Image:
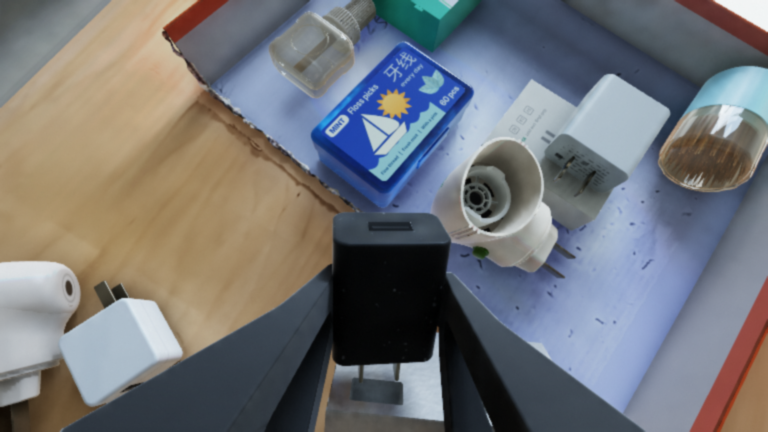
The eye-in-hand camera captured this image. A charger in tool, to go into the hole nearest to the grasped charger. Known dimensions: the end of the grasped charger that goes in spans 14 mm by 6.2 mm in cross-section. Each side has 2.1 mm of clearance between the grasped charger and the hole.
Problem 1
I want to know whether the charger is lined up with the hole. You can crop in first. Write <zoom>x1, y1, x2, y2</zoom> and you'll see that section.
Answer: <zoom>220, 192, 460, 432</zoom>
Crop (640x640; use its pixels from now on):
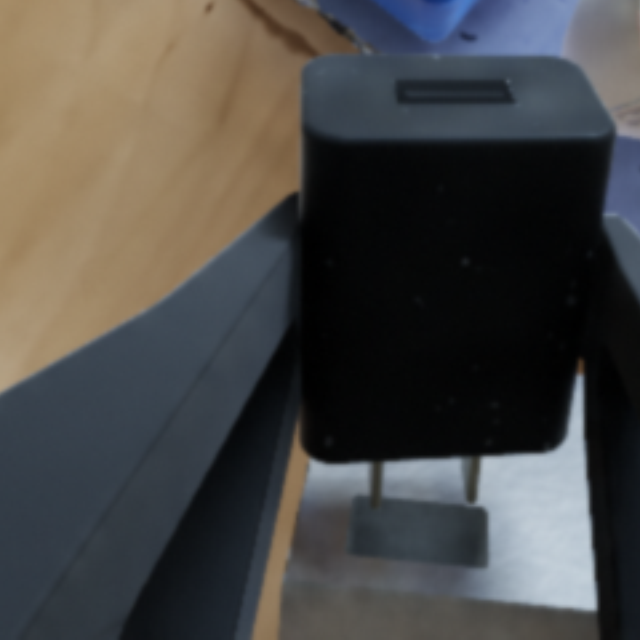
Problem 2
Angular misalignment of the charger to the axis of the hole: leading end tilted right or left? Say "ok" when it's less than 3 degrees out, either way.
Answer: ok
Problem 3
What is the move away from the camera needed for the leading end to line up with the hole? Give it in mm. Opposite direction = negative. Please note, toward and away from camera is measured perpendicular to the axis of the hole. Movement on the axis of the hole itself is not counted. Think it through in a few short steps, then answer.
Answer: Leading end at [421, 489], hole at [418, 530]
Gap along the axis ≈ 2.2 mm
Pushed straight in, it lands at [420, 502]
Its miss has a component of 27.3 px away from the camera
Scale that way ≈ 5.7 px/mm
Offset = 27.3 / 5.7 = 4.8 mm
Answer: -4.8
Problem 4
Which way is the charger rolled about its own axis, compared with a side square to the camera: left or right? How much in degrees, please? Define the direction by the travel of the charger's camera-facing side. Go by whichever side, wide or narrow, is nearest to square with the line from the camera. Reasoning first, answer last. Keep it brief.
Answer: Across its leading end, its midline runs from [369, 492] to [473, 486]
Square to the camera, that would run from [369, 484] to [474, 494]
So it's rolled about 10° right
Answer: Right, 10 degrees
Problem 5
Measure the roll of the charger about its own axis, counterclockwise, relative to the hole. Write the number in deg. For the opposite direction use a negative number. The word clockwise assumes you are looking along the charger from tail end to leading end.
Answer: 9
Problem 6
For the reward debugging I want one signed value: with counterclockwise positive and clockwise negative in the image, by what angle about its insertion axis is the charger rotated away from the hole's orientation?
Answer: 9°
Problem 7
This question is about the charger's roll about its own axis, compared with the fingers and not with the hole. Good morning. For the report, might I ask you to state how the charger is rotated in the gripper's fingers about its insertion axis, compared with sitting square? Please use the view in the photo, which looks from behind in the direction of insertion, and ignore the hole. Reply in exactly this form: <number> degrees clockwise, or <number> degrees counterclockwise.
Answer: 10 degrees counterclockwise
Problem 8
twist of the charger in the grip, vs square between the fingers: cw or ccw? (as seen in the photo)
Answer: ccw
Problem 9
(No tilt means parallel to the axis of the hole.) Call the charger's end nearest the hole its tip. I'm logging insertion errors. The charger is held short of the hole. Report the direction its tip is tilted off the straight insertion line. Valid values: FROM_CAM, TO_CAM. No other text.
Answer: FROM_CAM
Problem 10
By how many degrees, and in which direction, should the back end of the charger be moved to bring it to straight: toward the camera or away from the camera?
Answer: 7°, away from the camera
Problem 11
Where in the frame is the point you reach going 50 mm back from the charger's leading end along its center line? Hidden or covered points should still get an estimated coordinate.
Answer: [447, 167]
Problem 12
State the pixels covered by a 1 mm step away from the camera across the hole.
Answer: 5.9
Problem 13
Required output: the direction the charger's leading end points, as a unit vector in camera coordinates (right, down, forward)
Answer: [-0.07, 0.90, 0.42]
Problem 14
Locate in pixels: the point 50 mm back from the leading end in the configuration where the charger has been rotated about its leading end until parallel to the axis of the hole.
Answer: [462, 143]
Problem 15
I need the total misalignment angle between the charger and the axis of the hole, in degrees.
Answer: 7 degrees
